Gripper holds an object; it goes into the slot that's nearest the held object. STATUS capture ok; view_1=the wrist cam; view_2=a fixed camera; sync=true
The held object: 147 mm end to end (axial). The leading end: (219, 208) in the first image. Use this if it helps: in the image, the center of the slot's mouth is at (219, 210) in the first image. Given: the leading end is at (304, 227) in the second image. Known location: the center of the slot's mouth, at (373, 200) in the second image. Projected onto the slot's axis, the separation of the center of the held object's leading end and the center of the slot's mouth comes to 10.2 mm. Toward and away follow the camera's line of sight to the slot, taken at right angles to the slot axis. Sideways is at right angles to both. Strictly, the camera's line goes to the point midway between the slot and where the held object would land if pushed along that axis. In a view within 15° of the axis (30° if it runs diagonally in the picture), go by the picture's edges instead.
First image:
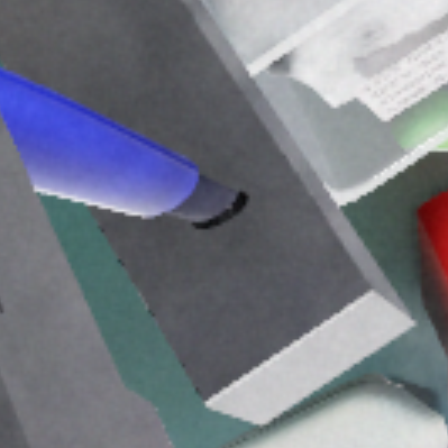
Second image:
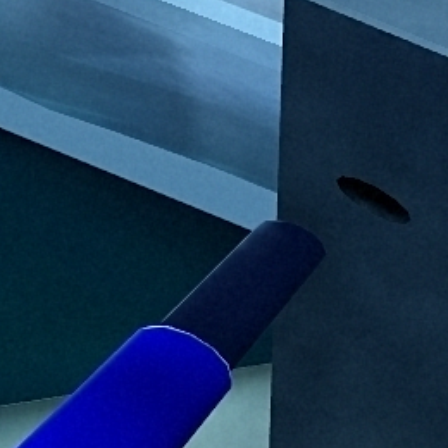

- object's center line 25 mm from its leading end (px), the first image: (150, 182)
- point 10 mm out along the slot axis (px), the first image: (197, 194)
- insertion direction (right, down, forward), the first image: [0.36, 0.22, 0.91]
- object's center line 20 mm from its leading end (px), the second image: (187, 355)
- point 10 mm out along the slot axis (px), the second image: (318, 258)
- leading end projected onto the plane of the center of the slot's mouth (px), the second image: (361, 169)
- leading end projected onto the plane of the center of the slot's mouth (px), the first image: (241, 223)

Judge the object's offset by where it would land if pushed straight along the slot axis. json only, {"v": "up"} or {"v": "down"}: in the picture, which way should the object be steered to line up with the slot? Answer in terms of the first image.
{"v": "up"}

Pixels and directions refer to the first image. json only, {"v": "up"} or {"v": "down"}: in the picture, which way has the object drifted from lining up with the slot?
{"v": "down"}

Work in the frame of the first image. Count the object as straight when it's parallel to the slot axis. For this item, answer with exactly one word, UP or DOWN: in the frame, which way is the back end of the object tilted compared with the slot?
DOWN

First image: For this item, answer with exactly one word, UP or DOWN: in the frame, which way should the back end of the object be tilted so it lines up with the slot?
UP

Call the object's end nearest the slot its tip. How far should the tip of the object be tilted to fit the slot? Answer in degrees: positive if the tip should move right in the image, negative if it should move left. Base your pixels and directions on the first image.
-1.8°

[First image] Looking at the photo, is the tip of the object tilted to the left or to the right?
To the right.
